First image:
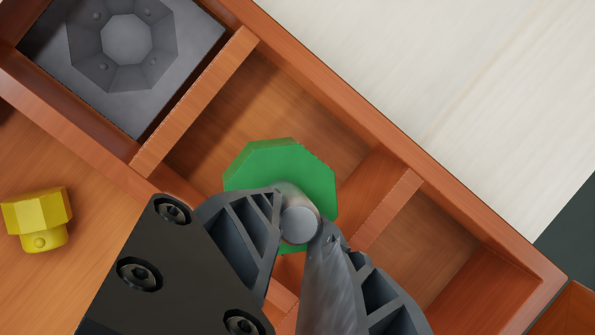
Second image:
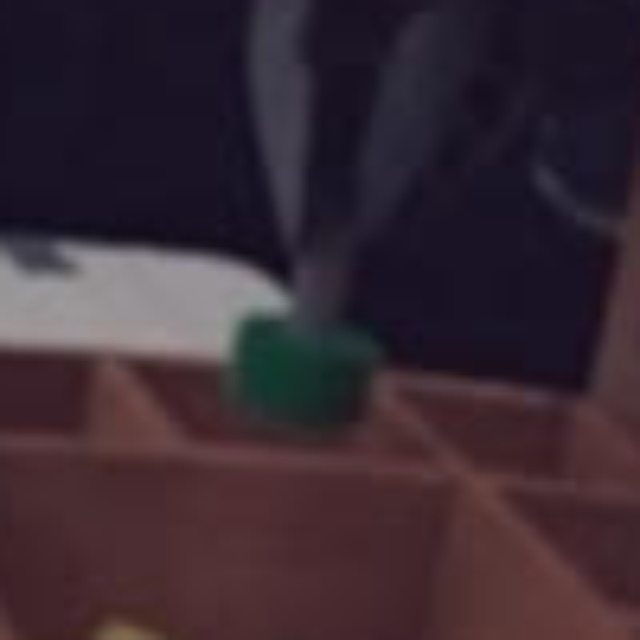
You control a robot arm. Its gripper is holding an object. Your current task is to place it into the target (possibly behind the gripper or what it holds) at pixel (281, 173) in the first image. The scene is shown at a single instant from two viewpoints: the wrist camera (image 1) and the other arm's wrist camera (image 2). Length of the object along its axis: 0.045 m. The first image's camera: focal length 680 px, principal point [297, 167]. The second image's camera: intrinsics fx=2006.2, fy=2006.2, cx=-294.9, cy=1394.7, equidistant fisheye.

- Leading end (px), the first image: [275, 189]
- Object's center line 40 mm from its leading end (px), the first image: [295, 220]
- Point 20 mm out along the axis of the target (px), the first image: [289, 184]
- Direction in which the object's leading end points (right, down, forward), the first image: [-0.15, -0.15, 0.98]
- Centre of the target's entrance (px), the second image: [282, 410]
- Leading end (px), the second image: [295, 405]
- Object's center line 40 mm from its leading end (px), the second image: [328, 237]
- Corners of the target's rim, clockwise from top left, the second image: [122, 361], [361, 382], [449, 468], [191, 445]
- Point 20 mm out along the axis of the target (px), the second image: [297, 328]
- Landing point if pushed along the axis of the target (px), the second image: [293, 418]
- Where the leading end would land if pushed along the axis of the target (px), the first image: [273, 187]

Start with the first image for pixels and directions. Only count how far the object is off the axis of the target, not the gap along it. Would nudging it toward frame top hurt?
No

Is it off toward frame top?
No

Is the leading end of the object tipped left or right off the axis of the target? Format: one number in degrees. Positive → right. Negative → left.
-0.9

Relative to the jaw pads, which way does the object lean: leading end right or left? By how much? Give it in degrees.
Left, 2.0°

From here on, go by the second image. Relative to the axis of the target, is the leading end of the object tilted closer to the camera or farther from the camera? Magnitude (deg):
Closer, 0.7°
